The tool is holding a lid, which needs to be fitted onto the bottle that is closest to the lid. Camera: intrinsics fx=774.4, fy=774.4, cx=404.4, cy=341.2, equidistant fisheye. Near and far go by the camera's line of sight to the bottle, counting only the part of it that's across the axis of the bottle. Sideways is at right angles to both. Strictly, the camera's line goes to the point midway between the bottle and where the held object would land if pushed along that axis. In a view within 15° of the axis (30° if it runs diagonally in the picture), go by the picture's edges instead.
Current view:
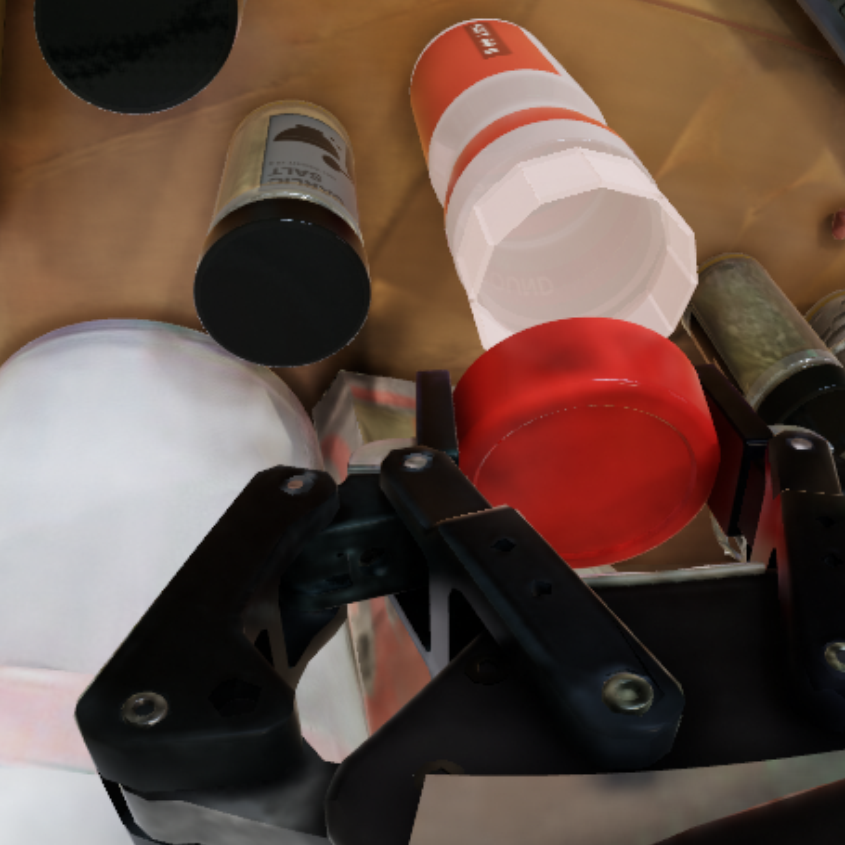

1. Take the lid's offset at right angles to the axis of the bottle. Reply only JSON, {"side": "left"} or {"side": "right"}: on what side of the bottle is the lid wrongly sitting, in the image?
{"side": "left"}
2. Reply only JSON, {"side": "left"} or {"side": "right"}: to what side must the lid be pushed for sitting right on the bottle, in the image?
{"side": "right"}
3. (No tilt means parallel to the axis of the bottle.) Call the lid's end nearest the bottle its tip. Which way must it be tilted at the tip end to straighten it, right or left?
left
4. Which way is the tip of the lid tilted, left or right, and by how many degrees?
Right, 8 degrees
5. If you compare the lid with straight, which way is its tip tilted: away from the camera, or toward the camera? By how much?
Away from the camera, 4 degrees
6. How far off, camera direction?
23 mm too far from the camera.
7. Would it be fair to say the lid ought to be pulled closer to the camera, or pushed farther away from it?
pulled
